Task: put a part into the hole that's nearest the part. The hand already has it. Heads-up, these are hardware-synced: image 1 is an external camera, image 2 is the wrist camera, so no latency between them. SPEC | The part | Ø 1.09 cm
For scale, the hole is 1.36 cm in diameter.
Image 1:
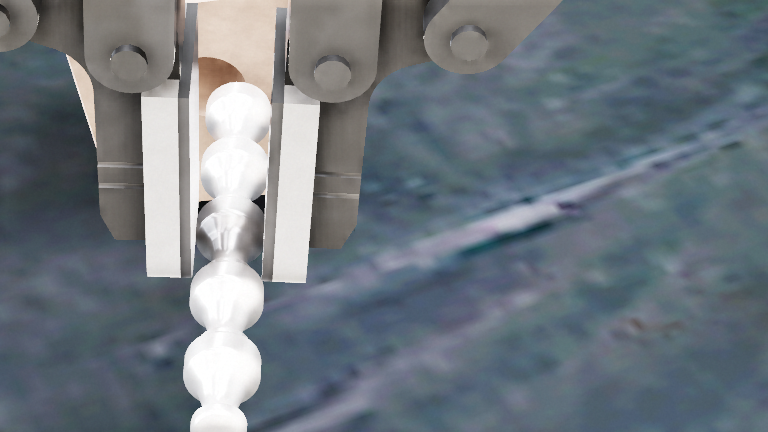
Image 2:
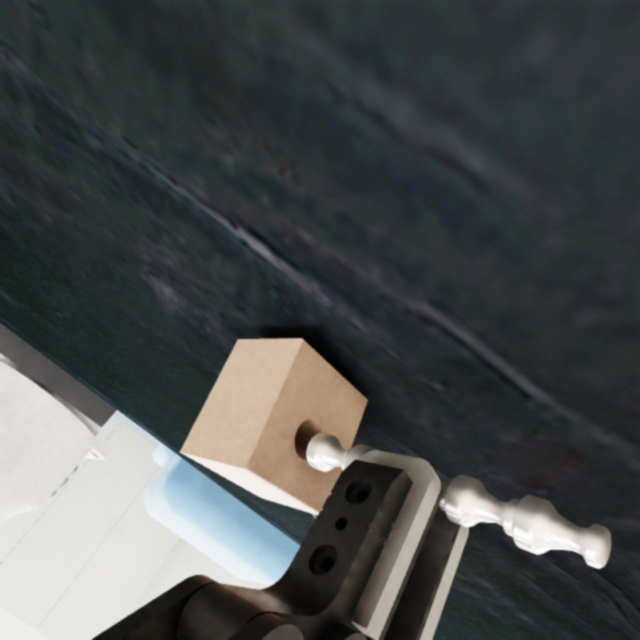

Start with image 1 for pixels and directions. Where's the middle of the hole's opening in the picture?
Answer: [207, 87]

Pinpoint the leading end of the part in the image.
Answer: [238, 107]

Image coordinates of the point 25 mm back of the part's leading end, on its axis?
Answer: [233, 194]

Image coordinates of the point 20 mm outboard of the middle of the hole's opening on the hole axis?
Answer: [199, 163]

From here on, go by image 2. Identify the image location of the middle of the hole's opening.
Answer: [308, 439]

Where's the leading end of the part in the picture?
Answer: [319, 450]

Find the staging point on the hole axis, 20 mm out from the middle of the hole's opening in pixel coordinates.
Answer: [355, 447]

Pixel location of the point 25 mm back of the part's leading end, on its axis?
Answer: [380, 471]

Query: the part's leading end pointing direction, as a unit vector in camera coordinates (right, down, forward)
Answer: [-0.67, -0.04, 0.74]

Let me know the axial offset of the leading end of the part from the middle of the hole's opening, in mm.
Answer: 12.8

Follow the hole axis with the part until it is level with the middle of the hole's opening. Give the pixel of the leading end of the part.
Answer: [289, 444]

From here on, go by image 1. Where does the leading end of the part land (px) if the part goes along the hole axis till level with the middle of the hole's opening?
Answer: [242, 59]

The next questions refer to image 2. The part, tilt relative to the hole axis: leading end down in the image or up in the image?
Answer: Up

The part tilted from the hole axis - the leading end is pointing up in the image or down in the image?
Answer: Up

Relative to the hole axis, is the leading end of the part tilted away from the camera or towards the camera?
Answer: Away

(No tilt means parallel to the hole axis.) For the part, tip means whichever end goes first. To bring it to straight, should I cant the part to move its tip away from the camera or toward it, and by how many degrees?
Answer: Tip toward the camera, 4.4°

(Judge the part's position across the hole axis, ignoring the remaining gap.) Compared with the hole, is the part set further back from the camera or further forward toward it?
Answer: Further forward

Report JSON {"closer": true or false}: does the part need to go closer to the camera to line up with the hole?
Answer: {"closer": false}

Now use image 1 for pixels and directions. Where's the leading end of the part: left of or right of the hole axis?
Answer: Right

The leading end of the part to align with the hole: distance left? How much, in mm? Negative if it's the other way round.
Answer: +5.7

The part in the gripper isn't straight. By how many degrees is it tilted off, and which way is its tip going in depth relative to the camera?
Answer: 7.1°, tip away from the camera
